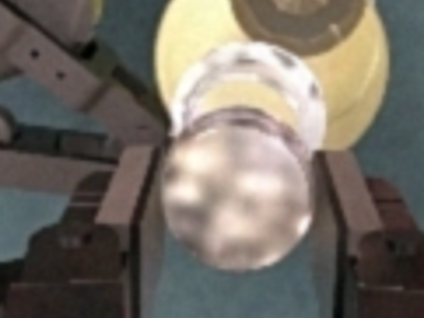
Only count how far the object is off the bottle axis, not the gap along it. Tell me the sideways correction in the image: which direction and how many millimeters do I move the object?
Left, 2 mm

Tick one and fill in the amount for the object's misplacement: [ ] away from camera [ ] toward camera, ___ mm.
Away from camera, 5 mm

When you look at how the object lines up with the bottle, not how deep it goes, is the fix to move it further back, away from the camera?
No

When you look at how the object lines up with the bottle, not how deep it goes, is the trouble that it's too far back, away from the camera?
Yes

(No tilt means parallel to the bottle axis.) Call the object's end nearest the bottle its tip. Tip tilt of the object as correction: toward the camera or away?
As correction, the tip should be tilted 9° toward the camera.
